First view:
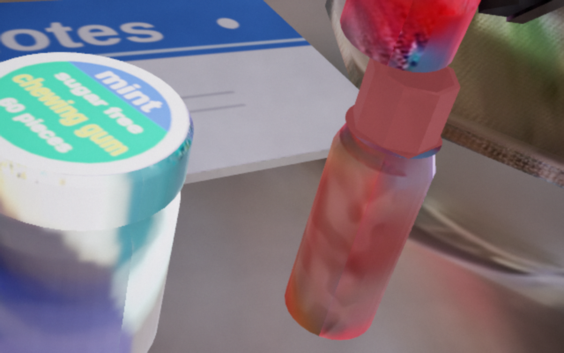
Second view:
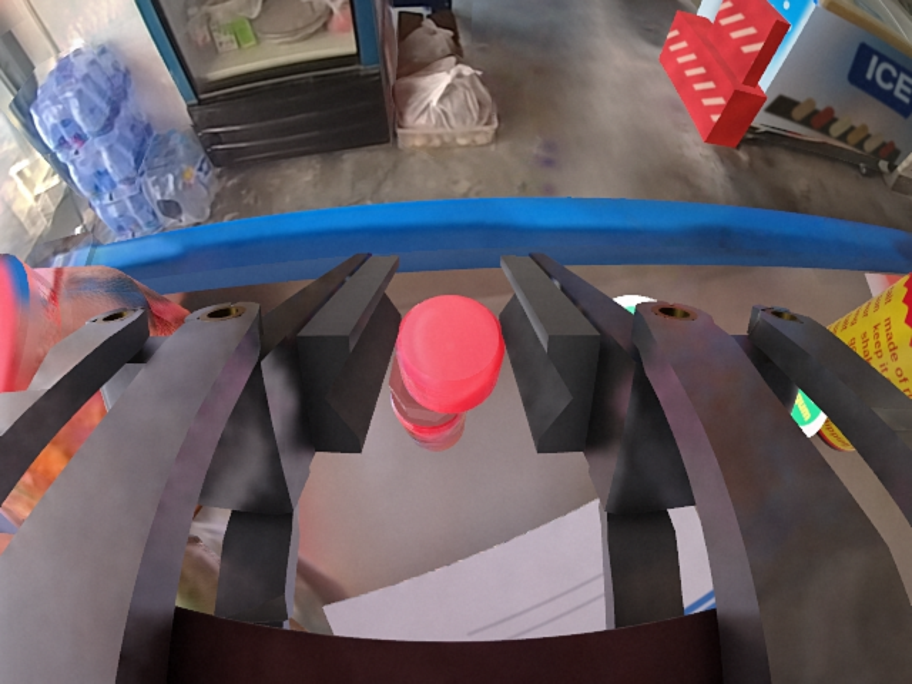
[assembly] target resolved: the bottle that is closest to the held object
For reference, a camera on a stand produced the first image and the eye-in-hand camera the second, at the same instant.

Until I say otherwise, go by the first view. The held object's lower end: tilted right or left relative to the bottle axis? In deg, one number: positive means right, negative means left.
-3
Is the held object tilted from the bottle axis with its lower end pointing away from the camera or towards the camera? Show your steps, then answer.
If it were straight, the held object would be seen about 67° from end-on
It's seen about 60° from end-on
Its top leans 67 - 60 = 7° towards the camera, so its lower end points away from the camera
Answer: away
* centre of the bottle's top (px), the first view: (415, 69)
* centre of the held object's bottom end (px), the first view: (397, 36)
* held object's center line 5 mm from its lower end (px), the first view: (404, 18)
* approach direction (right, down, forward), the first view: [-0.22, 0.78, 0.58]
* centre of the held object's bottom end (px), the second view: (450, 367)
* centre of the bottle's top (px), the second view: (425, 375)
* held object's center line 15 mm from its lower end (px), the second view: (450, 343)
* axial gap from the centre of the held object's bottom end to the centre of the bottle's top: 8.5 mm
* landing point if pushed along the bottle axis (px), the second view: (450, 375)
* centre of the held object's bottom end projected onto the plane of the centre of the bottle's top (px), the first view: (386, 66)
